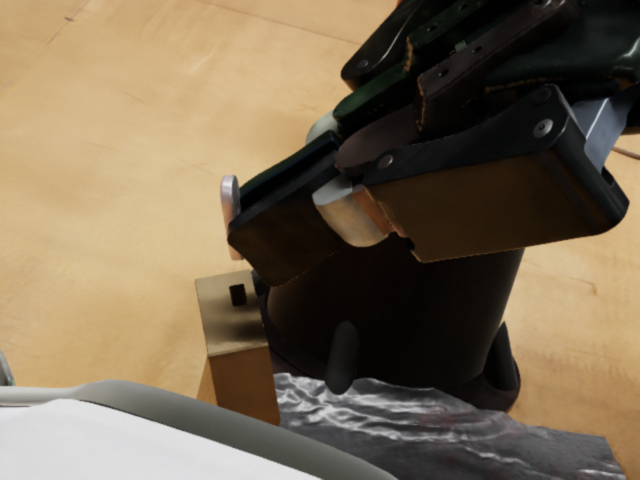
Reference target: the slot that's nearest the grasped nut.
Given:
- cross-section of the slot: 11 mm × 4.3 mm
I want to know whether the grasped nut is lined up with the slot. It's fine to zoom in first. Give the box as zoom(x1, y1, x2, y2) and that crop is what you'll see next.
zoom(150, 110, 400, 360)
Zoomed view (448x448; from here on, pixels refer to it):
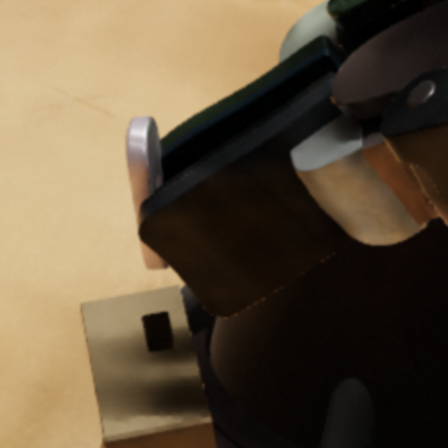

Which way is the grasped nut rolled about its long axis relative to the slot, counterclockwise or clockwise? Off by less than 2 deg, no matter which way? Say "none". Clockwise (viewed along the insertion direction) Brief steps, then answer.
Across its leading end, its midline runs from (150, 263) to (171, 262)
Matched to the slot, that would run from (150, 264) to (172, 260)
So it's rolled about 16° clockwise
=> Clockwise

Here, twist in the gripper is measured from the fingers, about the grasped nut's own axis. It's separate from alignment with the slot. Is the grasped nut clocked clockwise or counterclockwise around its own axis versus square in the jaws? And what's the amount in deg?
10 deg clockwise

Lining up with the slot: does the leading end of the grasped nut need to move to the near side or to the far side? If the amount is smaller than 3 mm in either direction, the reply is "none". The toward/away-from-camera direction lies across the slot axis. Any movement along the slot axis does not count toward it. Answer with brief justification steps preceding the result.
Leading end at (161, 262), slot at (158, 331)
Gap along the axis ≈ 16.4 mm
Pushed straight in, it lands at (176, 353)
Its miss has a component of 24.7 px to the near side
Scale that way ≈ 3.51 px/mm
Offset = 24.7 / 3.51 = 7.0 mm
=> Far side

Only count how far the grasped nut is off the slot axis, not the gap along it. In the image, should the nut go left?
Yes

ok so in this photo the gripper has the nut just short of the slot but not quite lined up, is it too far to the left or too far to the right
too far to the right
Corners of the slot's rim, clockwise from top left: (140, 315), (167, 310), (176, 347), (148, 352)
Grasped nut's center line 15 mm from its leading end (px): (147, 176)
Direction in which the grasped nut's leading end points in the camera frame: [0.11, 0.85, 0.51]
